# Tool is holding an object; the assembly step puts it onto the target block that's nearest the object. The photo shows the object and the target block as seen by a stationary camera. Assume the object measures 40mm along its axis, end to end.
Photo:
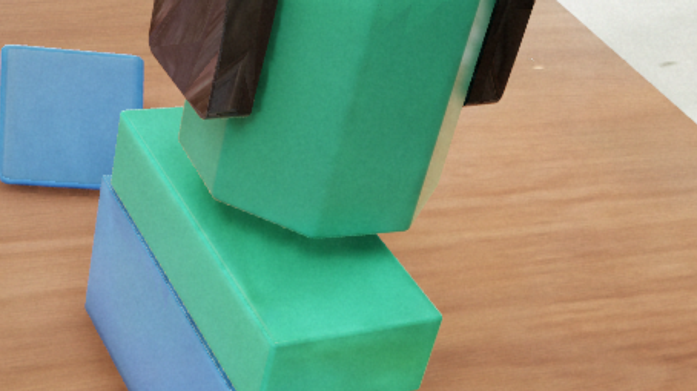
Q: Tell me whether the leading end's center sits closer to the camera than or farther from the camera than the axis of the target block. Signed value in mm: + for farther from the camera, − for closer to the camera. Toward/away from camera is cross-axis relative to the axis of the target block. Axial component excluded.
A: 5.6

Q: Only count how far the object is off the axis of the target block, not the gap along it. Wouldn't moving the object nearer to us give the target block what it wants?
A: Yes

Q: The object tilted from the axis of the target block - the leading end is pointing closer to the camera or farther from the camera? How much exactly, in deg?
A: 1 degree closer

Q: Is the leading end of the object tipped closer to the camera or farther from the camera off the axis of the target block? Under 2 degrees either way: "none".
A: none

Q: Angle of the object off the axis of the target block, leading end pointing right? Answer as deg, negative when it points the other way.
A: 0

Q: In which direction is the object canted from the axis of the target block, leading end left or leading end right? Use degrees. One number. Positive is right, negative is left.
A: 0

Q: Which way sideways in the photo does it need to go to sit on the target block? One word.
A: left

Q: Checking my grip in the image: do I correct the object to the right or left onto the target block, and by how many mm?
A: Left, 4.0 mm
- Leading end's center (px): (309, 165)
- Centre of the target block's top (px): (273, 206)
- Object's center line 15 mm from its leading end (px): (330, 81)
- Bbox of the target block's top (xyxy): [117, 98, 447, 345]
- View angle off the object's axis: 59 degrees
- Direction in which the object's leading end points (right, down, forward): [-0.25, 0.79, 0.56]
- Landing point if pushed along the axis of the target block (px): (302, 193)
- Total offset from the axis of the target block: 6.8 mm
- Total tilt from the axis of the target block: 1 degree
